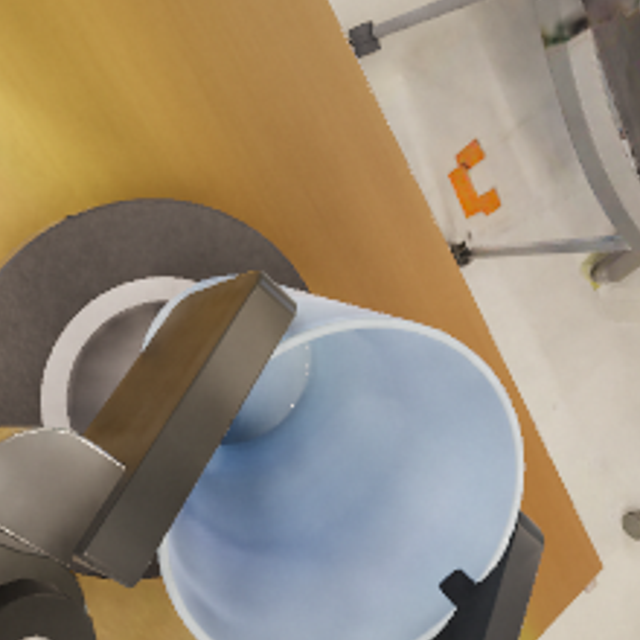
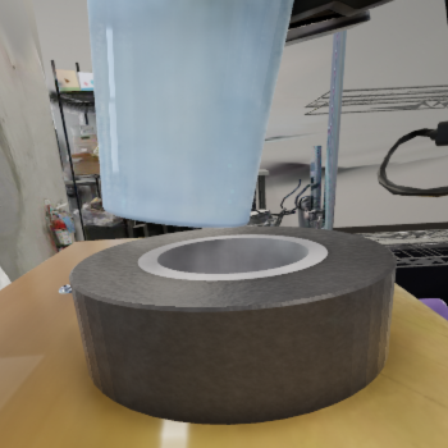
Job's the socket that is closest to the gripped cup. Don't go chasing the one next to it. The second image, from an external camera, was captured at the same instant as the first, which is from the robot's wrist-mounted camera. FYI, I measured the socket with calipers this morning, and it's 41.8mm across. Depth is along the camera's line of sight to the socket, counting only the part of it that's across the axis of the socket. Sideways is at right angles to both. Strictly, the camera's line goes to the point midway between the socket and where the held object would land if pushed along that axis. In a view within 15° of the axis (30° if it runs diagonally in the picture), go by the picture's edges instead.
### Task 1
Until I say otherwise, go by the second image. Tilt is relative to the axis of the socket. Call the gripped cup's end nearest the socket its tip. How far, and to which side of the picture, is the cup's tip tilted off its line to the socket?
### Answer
9° to the left
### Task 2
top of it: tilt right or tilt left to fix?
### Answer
left
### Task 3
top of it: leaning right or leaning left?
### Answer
right
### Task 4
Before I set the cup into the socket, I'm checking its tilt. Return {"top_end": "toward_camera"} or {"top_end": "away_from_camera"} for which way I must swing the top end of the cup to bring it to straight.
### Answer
{"top_end": "toward_camera"}
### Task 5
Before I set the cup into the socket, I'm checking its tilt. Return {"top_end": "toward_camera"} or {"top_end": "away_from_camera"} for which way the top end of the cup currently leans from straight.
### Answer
{"top_end": "away_from_camera"}
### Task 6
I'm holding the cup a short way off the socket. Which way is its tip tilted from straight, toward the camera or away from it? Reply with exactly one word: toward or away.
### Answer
toward
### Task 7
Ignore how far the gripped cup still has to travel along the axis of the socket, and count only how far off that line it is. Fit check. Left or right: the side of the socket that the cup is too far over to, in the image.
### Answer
Left
